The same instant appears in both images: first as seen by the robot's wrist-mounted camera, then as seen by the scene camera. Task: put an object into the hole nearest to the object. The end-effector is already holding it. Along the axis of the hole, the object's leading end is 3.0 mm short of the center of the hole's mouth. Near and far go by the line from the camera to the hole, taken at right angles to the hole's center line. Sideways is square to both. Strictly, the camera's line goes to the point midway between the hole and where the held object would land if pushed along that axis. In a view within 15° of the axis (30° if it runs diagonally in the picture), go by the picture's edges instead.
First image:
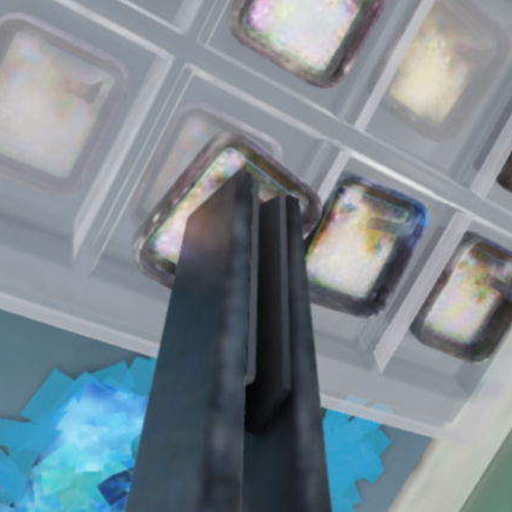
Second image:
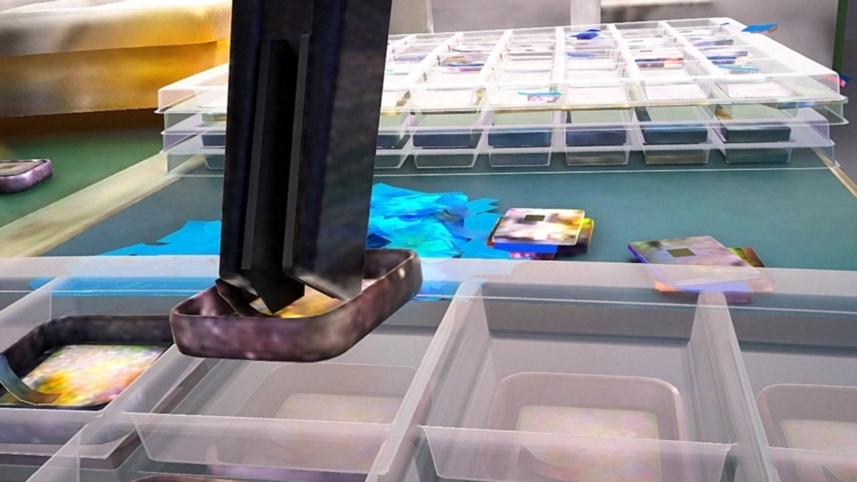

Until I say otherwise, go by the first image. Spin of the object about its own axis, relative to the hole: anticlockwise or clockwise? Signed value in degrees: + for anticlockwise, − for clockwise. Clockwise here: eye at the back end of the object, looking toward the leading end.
-11

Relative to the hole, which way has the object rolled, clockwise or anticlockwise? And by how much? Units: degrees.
Clockwise, 11°

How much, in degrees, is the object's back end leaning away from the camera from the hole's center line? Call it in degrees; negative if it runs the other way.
6

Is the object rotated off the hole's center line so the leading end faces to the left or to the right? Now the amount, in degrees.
0°

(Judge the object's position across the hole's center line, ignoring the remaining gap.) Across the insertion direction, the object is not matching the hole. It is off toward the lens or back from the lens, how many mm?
Back from the lens, 3.0 mm.
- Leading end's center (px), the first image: (224, 219)
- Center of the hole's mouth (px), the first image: (219, 206)
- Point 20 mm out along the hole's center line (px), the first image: (233, 231)
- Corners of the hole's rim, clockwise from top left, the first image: (195, 63), (341, 143), (239, 327), (88, 274)
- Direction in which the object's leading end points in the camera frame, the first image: [-0.30, -0.33, 0.90]
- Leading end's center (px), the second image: (307, 320)
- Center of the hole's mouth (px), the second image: (315, 338)
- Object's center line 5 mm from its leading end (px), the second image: (303, 298)
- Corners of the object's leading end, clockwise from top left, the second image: (163, 359), (287, 284), (433, 286), (333, 368)
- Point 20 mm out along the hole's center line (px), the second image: (305, 247)
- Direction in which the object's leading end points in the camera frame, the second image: [0.13, 0.96, 0.25]
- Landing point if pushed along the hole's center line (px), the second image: (308, 333)
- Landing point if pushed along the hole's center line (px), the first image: (222, 215)
